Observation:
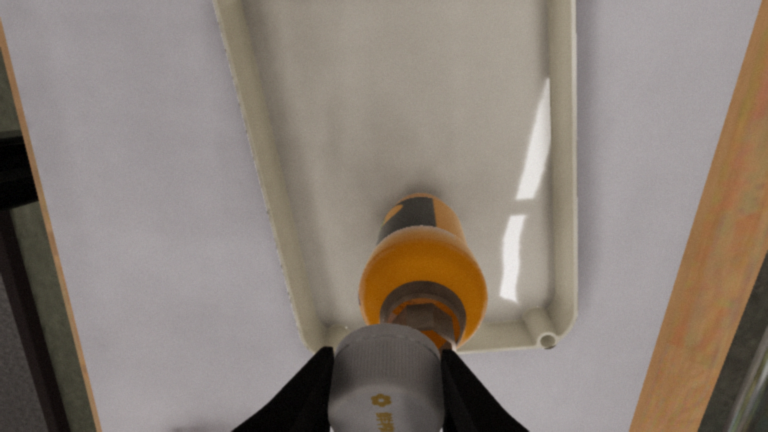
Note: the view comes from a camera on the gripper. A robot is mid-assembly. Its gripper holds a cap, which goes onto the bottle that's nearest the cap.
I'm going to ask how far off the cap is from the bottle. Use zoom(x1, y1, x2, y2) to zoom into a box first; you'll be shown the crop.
zoom(250, 122, 560, 432)
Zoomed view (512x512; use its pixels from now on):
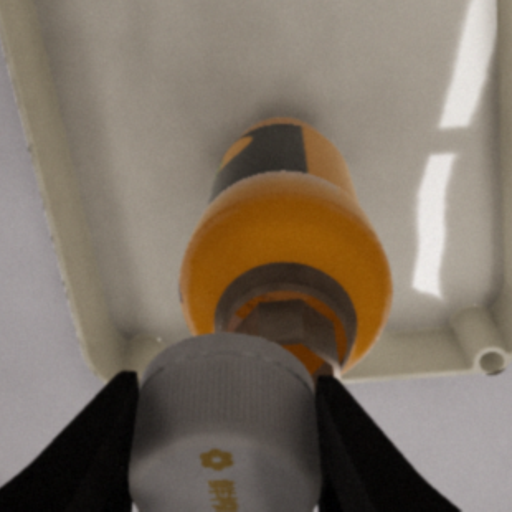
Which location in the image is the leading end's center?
(226, 393)
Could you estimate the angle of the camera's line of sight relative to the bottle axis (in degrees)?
38
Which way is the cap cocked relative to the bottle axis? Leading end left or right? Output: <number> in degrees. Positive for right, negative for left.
-3
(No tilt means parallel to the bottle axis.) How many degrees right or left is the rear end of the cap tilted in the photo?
3° right.
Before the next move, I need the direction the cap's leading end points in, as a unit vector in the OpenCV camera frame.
[0.03, -0.52, 0.86]
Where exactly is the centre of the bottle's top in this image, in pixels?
(286, 386)
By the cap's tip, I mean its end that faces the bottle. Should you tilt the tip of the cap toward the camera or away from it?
away
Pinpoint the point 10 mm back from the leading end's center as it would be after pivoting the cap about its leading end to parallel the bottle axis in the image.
(222, 434)
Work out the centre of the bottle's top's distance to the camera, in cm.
15.1 cm
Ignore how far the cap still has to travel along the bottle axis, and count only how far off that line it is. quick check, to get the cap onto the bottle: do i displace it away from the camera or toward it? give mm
away from the camera, 16 mm
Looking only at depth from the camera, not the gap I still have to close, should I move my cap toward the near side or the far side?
Toward the far side.
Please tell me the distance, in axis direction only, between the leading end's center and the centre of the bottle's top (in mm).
24
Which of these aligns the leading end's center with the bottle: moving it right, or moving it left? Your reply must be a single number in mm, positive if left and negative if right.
-12
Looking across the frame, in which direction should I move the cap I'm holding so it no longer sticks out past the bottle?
To the right.
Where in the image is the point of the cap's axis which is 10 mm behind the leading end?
(225, 444)
